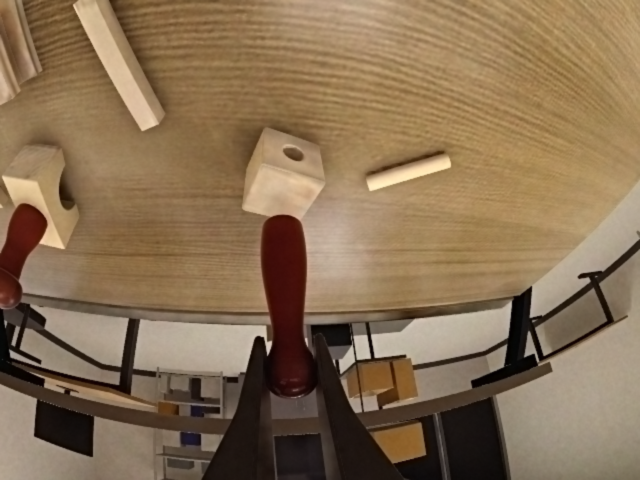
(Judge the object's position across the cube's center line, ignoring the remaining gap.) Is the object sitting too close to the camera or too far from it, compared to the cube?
Too far
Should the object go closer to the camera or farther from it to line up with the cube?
Closer
